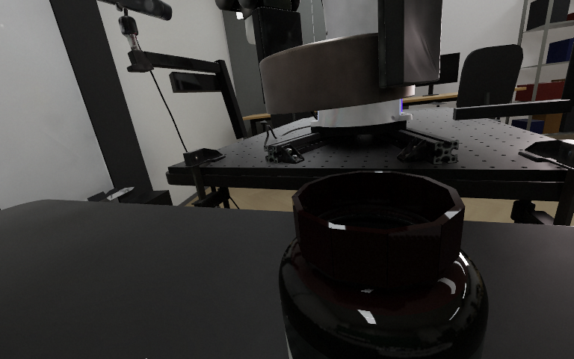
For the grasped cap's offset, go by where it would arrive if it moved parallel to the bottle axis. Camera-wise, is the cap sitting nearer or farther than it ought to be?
farther
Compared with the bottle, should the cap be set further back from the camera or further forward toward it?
Further forward
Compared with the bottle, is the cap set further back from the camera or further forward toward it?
Further back
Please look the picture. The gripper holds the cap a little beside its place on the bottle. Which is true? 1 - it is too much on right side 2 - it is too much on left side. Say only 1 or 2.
2
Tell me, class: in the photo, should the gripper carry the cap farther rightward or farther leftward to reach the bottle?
It should carry it farther rightward.
